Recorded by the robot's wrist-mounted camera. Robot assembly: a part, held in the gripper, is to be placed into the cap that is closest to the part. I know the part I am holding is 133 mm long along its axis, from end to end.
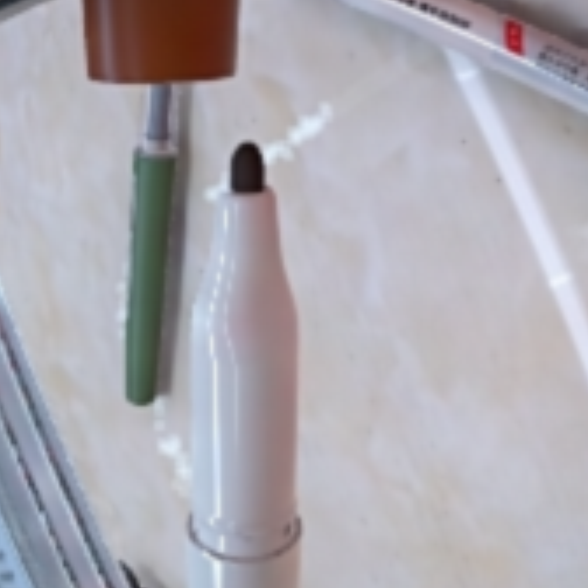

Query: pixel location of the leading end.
x=247, y=141
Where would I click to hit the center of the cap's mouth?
x=162, y=76
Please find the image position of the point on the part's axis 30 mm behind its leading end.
x=244, y=498
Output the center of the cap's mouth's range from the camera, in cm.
6.3 cm
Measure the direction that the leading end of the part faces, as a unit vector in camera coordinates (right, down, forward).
[0.02, -0.91, -0.41]
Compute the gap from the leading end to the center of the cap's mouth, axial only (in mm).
4.2 mm
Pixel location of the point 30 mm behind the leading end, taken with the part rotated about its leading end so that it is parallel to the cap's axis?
x=248, y=515
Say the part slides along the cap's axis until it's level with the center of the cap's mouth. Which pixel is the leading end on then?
x=247, y=81
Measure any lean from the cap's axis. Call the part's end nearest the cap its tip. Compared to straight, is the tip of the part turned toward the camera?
Yes
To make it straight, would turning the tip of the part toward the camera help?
No
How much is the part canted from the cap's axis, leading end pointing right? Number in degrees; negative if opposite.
0
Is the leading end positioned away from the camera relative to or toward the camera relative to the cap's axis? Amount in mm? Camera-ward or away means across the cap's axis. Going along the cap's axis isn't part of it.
Hard to tell from this view: probably between 13.0 mm toward and 2.0 mm toward. A closer look or another angle would help.
